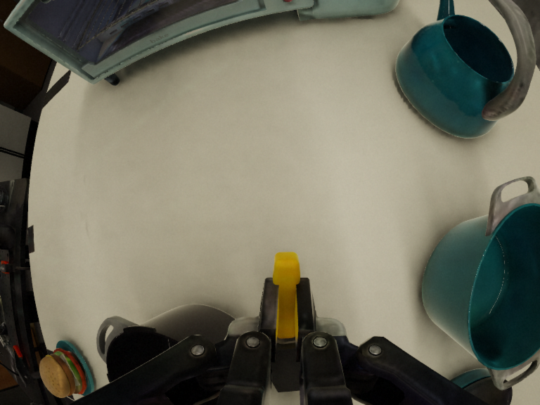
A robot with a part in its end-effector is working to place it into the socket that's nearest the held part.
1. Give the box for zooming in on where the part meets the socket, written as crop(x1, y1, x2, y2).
crop(240, 260, 340, 360)
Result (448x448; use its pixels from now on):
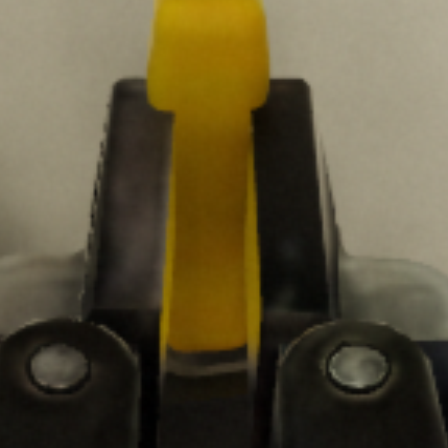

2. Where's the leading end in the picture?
[205, 328]

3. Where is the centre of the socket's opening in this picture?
[226, 323]

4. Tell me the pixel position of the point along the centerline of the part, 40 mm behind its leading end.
[207, 90]

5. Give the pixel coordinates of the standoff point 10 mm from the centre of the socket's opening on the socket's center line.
[208, 271]

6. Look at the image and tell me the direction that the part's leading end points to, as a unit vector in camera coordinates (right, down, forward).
[0.03, 0.95, 0.32]

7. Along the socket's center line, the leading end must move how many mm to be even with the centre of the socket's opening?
2 mm

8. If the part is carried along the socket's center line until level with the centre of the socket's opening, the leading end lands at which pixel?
[208, 336]

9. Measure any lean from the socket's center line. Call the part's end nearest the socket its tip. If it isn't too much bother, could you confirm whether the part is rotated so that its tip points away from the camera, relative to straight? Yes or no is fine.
Yes

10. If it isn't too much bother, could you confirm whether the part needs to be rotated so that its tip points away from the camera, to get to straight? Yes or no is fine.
No

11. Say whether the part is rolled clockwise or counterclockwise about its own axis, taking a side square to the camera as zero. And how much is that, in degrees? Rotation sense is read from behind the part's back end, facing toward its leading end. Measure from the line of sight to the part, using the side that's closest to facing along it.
Counterclockwise, 2°

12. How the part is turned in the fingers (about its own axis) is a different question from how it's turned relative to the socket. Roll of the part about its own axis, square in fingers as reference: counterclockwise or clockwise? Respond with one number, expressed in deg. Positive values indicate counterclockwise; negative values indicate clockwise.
2

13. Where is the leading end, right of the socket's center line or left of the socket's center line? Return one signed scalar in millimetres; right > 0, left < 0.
-3

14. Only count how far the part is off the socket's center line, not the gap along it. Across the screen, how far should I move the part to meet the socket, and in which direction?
3 mm to the right

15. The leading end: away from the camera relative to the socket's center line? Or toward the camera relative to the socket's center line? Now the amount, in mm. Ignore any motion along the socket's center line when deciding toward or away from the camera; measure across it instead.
Toward, 1 mm

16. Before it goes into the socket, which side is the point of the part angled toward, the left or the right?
It's angled toward the left.

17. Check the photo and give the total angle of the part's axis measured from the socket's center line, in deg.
15°
